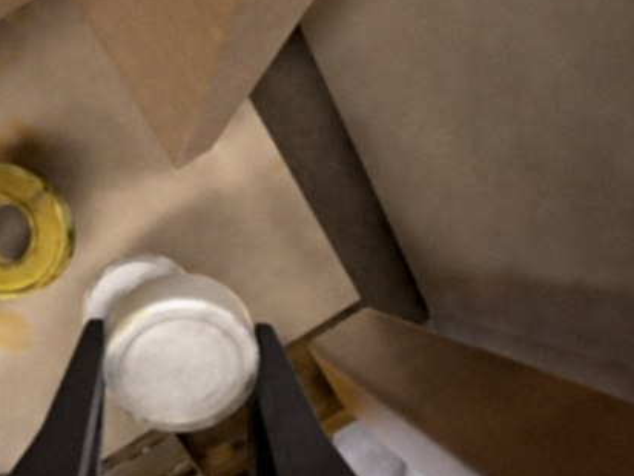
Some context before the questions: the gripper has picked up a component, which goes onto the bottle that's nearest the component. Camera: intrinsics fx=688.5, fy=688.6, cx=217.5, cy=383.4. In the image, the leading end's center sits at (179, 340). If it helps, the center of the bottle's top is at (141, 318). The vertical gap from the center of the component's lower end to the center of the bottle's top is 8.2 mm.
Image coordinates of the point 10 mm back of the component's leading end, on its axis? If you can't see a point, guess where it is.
(180, 366)

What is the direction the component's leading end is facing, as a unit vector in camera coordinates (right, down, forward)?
[-0.07, -0.58, 0.81]

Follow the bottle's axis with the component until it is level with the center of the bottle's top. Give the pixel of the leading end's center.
(178, 334)

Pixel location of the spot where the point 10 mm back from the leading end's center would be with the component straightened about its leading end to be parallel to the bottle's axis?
(181, 347)

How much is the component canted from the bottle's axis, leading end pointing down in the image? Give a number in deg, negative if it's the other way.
-23

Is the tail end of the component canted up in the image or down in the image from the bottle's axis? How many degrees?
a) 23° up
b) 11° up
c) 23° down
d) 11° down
c

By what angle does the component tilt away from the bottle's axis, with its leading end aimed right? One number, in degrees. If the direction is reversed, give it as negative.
1

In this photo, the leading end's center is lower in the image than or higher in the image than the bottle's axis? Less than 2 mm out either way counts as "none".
Lower

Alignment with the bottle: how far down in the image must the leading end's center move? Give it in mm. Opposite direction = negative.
-3.7
